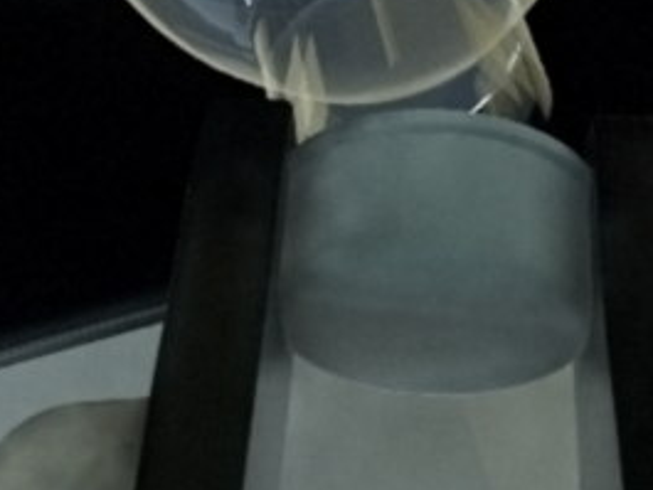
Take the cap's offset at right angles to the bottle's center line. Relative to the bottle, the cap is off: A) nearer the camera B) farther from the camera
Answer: B
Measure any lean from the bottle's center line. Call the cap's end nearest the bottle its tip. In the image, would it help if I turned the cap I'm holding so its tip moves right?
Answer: No
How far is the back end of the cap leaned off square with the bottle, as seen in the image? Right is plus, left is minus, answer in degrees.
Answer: -15°
